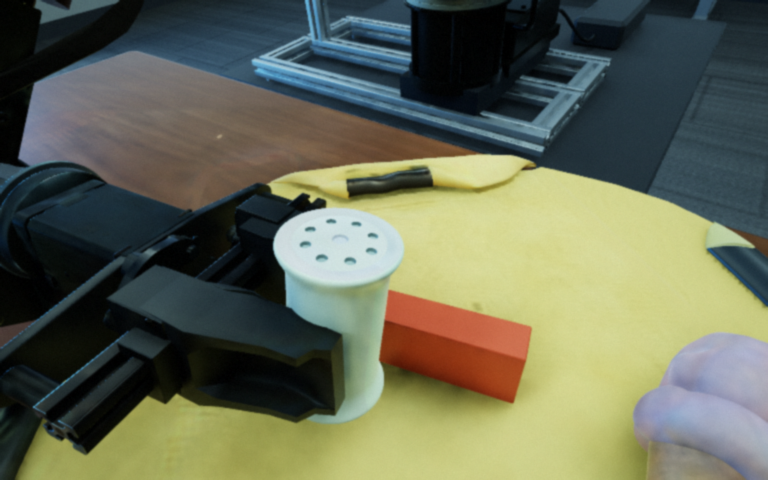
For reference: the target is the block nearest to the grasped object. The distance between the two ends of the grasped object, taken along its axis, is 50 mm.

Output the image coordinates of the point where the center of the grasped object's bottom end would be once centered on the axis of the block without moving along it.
[398, 301]
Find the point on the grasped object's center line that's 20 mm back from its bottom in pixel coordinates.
[335, 331]
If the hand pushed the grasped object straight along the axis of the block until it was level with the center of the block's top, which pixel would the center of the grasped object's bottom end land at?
[334, 384]
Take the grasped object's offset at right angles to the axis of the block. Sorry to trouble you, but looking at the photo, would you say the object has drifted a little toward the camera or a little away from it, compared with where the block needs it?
toward
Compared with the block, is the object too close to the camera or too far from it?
Too close
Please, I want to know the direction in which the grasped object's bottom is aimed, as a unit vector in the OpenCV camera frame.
[-0.10, 0.82, 0.57]
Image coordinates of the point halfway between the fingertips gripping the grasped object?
[364, 336]
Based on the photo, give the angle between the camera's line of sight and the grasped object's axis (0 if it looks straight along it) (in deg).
37
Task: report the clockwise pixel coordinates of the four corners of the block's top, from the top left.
[298, 265], [532, 325], [526, 361], [280, 290]
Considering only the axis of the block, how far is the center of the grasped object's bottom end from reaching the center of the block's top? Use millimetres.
3.3 mm
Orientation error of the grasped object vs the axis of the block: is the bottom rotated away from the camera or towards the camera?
towards
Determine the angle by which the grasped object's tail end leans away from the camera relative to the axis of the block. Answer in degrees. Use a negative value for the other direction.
+6
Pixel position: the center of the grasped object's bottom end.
[332, 378]
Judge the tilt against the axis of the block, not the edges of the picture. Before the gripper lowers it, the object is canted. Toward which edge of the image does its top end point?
Right
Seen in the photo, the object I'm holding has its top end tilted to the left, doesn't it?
No
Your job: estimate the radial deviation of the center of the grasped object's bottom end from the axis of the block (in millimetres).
34.2
